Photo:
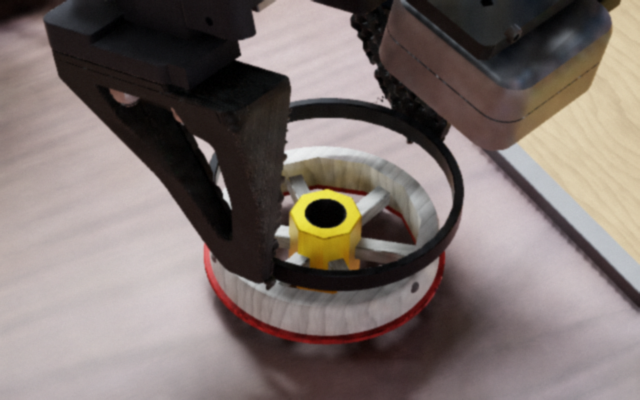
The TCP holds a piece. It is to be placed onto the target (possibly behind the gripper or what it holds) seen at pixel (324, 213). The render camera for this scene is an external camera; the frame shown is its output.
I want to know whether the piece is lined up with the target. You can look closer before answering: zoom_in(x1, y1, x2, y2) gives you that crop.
zoom_in(220, 0, 610, 390)
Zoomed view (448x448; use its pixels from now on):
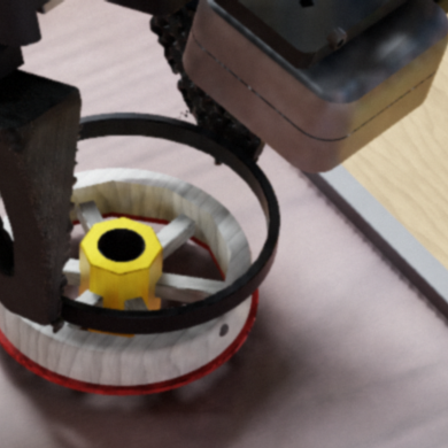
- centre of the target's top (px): (120, 244)
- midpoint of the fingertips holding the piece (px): (134, 235)
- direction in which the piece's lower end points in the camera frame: [-0.04, 0.72, 0.70]
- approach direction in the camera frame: [-0.02, 0.71, 0.70]
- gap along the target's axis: 6.9 mm
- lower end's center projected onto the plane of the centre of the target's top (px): (130, 248)
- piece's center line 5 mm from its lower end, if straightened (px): (131, 213)
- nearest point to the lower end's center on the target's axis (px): (121, 224)
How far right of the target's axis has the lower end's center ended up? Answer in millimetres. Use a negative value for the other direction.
2.5
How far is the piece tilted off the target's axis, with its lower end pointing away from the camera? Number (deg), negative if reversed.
0
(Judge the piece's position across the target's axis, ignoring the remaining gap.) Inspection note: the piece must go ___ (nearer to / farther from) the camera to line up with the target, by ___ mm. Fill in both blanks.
Farther from, 1.1 mm
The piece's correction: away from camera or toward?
Away from the camera.
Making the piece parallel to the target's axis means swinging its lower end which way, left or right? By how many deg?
right, 1°
